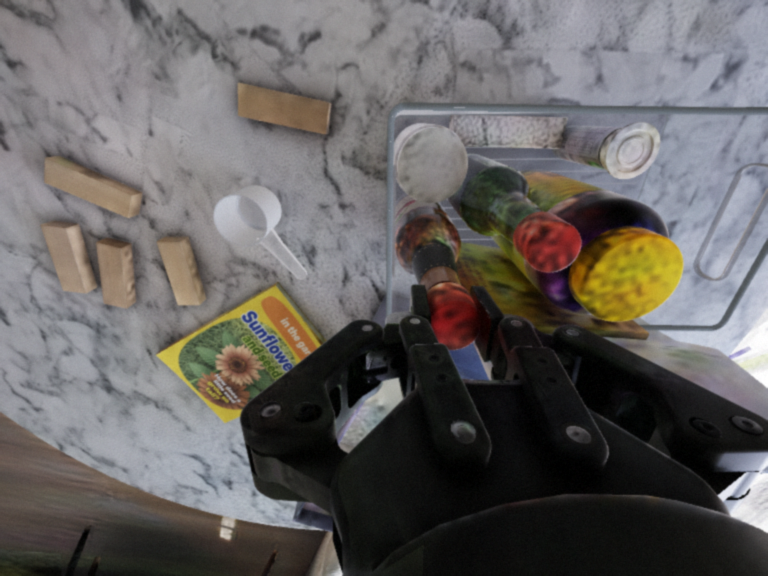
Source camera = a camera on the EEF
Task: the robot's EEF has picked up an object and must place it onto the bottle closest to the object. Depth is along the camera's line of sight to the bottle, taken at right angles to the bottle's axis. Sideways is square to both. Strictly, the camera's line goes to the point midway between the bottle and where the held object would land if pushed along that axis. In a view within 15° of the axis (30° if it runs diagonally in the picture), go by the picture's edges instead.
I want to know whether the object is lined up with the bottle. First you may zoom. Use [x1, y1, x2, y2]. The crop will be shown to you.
[400, 250, 500, 350]
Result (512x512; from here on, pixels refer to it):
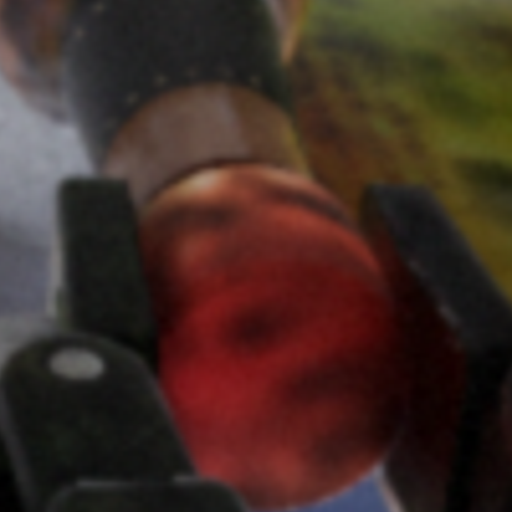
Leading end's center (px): (238, 284)
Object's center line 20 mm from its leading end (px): (274, 385)
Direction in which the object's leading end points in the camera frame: [0.02, -0.40, 0.92]
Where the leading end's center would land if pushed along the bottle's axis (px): (227, 252)
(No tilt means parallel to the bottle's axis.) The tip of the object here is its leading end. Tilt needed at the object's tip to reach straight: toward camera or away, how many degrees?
Toward, 4.0°
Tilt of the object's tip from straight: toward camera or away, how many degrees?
Away, 4.0°
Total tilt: 4.1°
